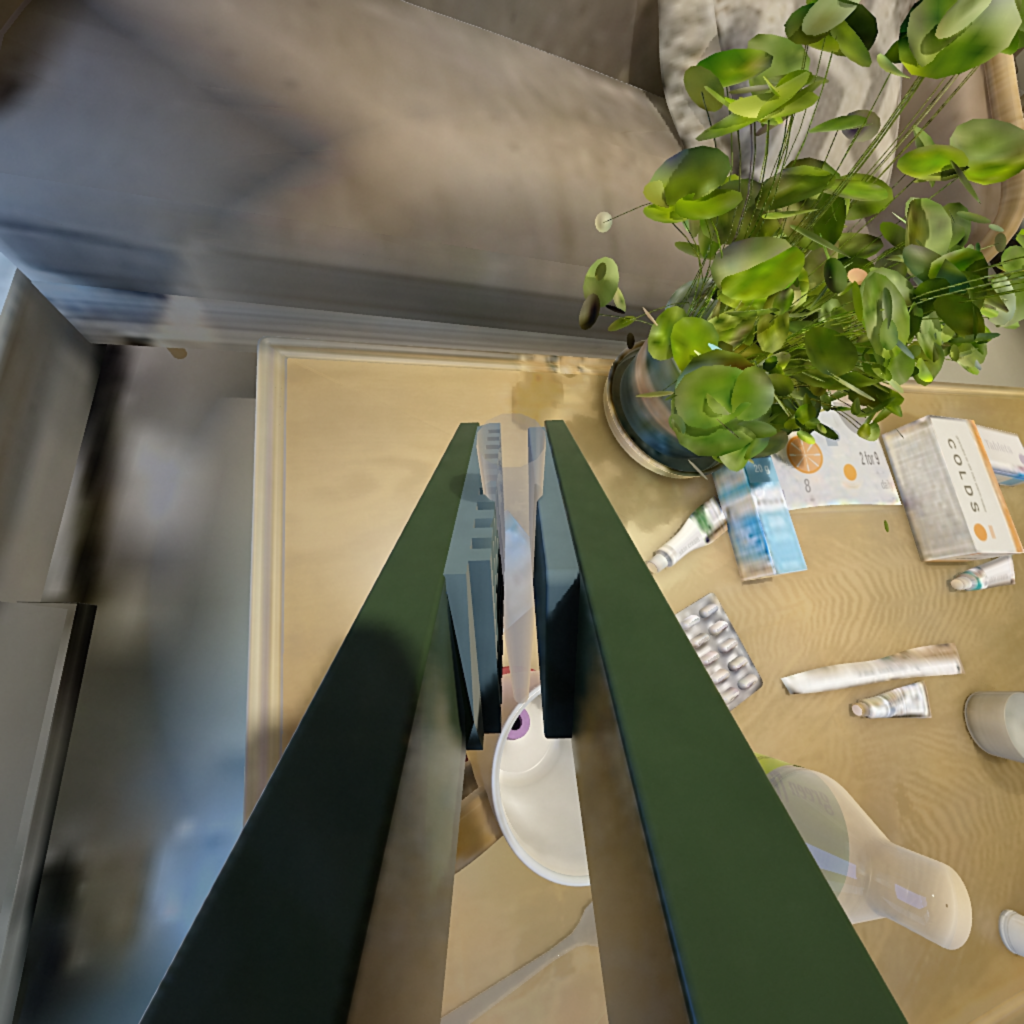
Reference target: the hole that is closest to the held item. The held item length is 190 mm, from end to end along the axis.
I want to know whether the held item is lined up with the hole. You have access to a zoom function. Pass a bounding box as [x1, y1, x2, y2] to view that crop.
[450, 650, 550, 750]
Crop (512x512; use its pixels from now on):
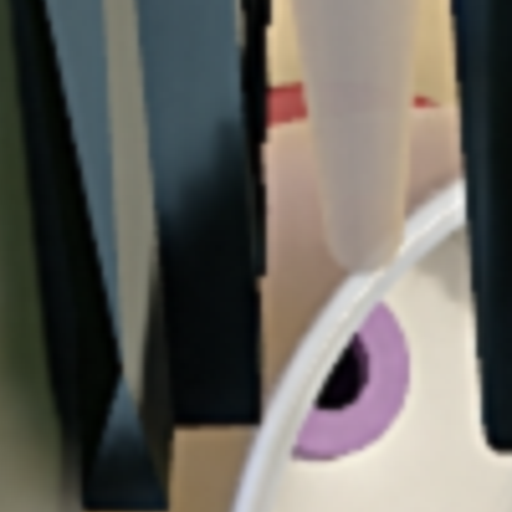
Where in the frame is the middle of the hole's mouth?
(330, 366)
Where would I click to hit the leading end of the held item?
(364, 233)
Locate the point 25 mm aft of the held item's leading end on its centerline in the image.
(363, 191)
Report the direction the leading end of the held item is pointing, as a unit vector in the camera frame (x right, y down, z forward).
[0.02, 0.50, 0.86]
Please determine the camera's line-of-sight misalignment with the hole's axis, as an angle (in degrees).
4
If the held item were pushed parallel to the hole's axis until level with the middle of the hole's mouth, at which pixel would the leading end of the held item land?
(324, 300)
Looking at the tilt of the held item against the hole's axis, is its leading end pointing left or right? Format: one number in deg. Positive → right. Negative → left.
+4
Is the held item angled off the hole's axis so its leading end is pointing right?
yes
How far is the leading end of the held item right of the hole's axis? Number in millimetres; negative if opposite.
-0.7
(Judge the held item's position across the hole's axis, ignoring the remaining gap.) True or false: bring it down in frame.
True
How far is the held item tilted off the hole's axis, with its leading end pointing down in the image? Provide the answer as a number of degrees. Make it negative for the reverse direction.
+2
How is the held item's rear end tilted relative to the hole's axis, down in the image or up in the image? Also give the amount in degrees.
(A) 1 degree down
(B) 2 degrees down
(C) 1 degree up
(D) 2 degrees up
D
